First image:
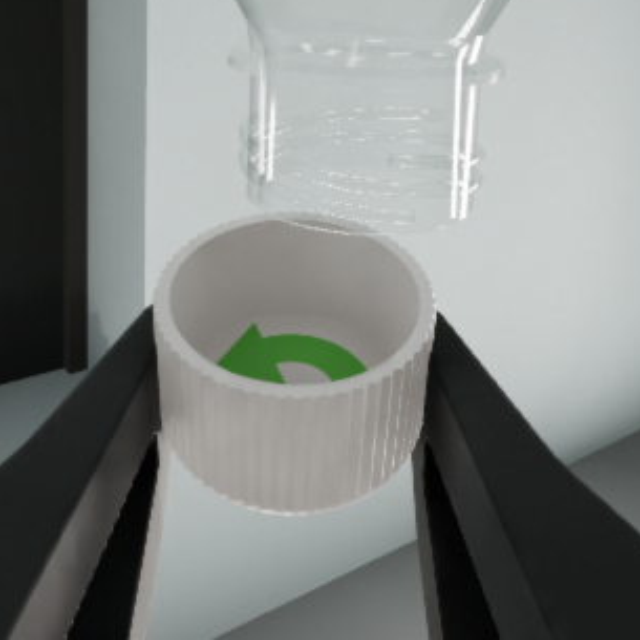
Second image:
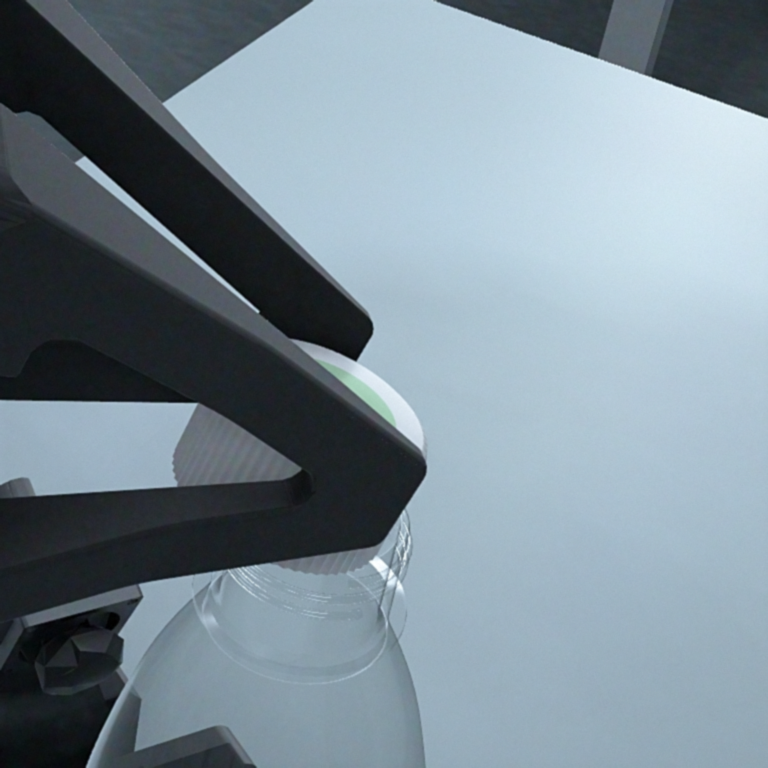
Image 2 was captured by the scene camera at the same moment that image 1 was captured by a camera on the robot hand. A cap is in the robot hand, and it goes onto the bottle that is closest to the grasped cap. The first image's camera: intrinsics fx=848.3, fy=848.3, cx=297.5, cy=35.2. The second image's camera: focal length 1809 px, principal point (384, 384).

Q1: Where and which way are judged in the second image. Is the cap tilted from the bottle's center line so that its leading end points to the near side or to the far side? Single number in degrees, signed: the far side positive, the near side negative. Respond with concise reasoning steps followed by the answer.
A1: Leading end at (278, 497)
10 mm back along its center line: (307, 441)
If it were straight, that would be at (290, 439)
The difference has a component of 3.4 px to the far side
At about 4.33 px/mm, that's 3.4 / 4.33 = 0.8 mm
Its back end leans asin(0.8 / 10) = 5° that way, so its leading end points to the near side
So: -5

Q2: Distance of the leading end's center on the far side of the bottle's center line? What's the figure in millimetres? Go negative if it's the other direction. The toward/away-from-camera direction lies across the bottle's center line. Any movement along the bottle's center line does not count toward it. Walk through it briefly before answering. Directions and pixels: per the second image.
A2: The second image: leading end at (278, 497), bottle at (318, 510)
The first image: leading end at (294, 290), bottle at (358, 196)
Let g be the gap along the axis, d the offset away from the second image's camera, and s the offset to the right in the second image
s ≈ -5.9 mm
In the second image it looks 0.6 mm out along the axis: 0.79 g + 0.61 d + 0.01 s = 0.6
In the first image it looks -6.7 mm across the axis (right is positive): 0.93 d - 0.37 s = -6.7
Solving: g = 8.2 mm, d = -9.6 mm
So: -9.6

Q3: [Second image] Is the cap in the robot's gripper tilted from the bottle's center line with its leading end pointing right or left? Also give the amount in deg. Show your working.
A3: Leading end at (278, 497)
10 mm back along its center line: (307, 441)
If it were straight, that would be at (290, 439)
The difference has a component of 17.5 px right
At about 7.37 px/mm, that's 17.5 / 7.37 = 2.4 mm
Its back end leans asin(2.4 / 10) = 14° that way, so its leading end points left
So: 14 degrees left

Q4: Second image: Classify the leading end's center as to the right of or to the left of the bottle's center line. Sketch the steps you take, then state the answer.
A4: Leading end at (278, 497), bottle at (318, 510)
Gap along the axis ≈ 8.4 mm
Pushed straight on, it lands at (269, 543)
Its miss has a component of 41.4 px left
Scale that way ≈ 6.98 px/mm
Offset = 41.4 / 6.98 = 5.9 mm
So: left

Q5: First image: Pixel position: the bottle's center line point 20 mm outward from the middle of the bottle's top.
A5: (352, 352)

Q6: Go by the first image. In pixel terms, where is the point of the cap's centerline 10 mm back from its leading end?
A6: (292, 360)

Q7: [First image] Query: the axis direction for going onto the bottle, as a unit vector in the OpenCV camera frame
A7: [0.03, -0.99, -0.13]

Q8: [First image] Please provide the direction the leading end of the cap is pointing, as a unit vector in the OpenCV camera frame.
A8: [0.02, -0.93, -0.37]

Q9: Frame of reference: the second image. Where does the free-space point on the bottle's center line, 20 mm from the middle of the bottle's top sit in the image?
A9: (342, 399)

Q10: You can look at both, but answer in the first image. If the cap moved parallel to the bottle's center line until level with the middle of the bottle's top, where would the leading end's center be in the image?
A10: (297, 219)
